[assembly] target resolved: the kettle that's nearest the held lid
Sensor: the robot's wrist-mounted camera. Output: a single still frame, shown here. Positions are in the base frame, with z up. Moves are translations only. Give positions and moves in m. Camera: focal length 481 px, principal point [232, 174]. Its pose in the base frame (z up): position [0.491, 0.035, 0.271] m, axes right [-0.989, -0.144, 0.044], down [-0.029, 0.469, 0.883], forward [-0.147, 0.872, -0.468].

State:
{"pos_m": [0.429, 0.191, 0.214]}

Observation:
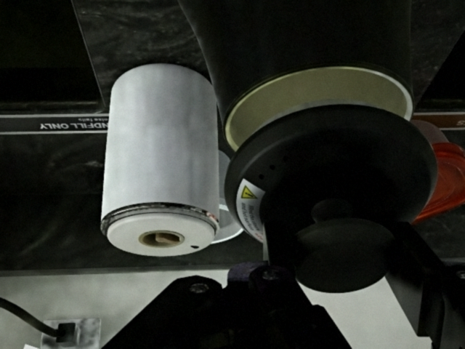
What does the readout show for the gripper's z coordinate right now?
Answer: 0.214 m
